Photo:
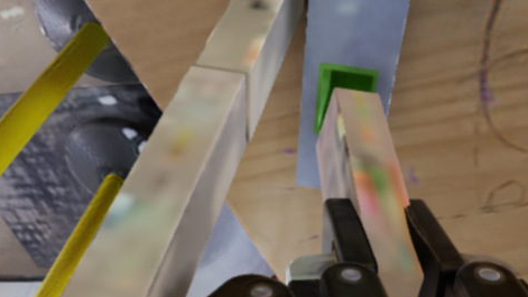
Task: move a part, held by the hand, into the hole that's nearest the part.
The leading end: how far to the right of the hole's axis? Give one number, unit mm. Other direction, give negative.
+2.0
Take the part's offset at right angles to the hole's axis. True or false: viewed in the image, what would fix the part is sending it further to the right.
False
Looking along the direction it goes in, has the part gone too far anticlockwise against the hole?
No
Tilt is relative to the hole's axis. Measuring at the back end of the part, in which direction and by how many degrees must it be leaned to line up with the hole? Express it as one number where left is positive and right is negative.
+14°
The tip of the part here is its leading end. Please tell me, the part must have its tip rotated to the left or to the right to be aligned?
To the right.
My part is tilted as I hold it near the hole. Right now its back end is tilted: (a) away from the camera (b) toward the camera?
b
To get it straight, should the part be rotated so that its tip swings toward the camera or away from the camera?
Toward the camera
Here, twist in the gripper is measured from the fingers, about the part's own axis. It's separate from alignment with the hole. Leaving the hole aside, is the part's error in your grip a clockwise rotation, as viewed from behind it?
Yes
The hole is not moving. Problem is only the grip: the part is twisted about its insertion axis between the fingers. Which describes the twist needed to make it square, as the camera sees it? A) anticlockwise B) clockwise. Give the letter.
A
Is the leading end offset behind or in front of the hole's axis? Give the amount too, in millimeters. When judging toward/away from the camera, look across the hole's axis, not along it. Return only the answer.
1.0 mm behind
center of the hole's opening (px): (344, 103)
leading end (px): (346, 120)
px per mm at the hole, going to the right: 3.0
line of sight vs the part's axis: 38°
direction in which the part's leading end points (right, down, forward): [0.00, -0.66, 0.75]
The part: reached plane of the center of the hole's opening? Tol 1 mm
no
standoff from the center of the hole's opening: 7.1 mm
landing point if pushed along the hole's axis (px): (349, 107)
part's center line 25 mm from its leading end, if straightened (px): (334, 172)
